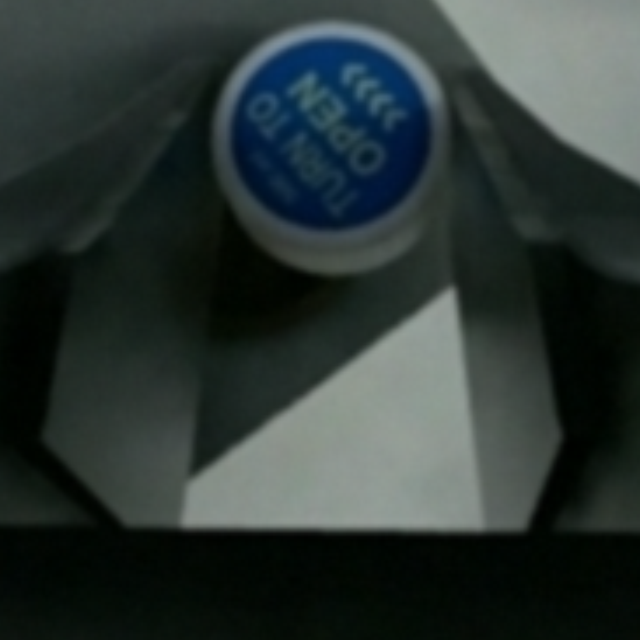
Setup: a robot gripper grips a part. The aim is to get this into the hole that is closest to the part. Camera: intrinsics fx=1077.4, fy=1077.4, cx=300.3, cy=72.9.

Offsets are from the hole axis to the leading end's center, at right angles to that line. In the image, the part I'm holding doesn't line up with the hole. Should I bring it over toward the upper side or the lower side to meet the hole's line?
lower
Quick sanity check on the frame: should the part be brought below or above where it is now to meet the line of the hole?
Below
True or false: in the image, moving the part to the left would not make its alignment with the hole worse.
True
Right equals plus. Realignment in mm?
-11.6 mm
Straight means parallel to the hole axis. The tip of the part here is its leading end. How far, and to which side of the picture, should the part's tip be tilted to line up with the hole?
11° to the left
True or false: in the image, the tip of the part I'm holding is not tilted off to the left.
True
